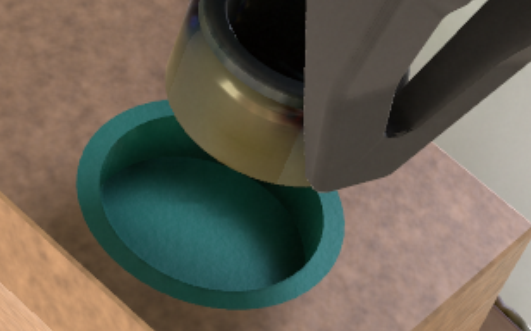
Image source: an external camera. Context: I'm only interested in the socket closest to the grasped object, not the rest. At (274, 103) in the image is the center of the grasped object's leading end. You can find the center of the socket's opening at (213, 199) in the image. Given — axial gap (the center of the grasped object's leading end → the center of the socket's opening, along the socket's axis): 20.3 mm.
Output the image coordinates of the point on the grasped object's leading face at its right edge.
(379, 146)
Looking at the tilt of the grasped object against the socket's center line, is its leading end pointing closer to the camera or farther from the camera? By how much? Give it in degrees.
0°
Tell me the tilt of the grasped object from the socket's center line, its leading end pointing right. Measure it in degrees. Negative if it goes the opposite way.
-1
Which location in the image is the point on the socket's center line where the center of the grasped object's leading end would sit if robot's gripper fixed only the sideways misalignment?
(247, 113)
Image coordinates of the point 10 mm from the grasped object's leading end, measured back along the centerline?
(293, 59)
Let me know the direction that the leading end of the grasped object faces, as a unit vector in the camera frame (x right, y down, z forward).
[-0.35, 0.67, 0.65]
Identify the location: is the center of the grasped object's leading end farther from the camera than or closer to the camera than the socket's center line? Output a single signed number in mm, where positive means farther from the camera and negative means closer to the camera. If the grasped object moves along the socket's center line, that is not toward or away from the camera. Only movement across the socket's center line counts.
4.4
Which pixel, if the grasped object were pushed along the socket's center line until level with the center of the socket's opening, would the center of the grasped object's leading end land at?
(240, 188)
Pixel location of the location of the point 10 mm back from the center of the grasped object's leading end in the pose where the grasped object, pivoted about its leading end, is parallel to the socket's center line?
(292, 59)
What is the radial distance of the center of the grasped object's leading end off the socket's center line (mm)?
5.5
